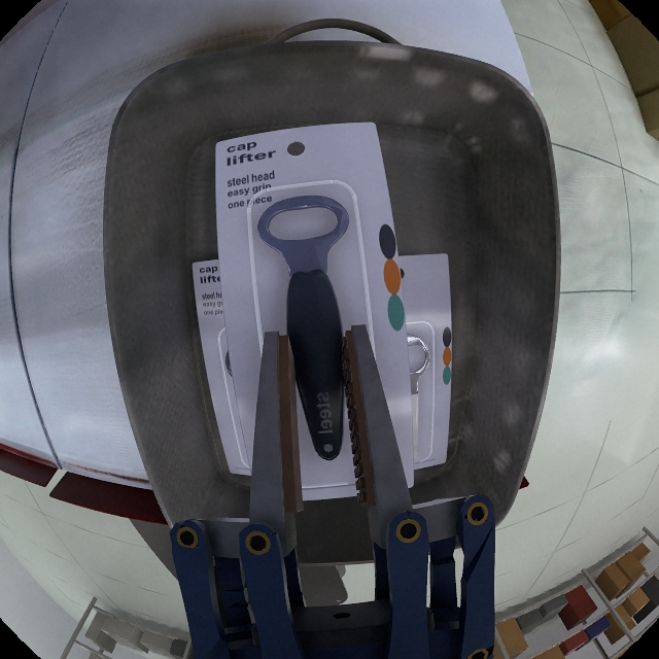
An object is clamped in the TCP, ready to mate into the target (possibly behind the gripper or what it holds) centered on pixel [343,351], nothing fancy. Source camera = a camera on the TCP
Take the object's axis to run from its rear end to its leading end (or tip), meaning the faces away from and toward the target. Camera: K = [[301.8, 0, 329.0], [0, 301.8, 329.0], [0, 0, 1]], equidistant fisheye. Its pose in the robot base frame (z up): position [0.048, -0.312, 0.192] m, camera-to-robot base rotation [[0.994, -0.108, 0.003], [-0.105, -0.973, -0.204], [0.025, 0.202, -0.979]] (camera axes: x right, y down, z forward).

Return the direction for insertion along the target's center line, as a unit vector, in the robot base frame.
[0.00, 0.00, -1.00]
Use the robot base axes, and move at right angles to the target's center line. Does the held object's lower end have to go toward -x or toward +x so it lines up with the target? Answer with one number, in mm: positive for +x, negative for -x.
11
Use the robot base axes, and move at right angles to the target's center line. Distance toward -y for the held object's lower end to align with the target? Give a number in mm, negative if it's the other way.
20
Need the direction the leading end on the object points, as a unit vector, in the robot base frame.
[0.00, -0.14, -0.99]
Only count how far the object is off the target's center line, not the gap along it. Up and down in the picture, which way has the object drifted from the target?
Up
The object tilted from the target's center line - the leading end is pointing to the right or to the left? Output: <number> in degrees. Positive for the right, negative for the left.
1
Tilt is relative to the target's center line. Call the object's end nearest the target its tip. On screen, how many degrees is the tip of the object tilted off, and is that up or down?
8°, down
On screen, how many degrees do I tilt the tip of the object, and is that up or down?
8°, up
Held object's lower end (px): (313, 313)
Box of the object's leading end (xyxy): [216, 122, 413, 501]
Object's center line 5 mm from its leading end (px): (312, 313)
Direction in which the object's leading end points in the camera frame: [-0.01, -0.06, 1.00]
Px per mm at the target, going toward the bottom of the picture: 2.2
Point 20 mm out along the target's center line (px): (347, 366)
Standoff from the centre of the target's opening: 14 mm
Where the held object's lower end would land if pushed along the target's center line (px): (314, 308)
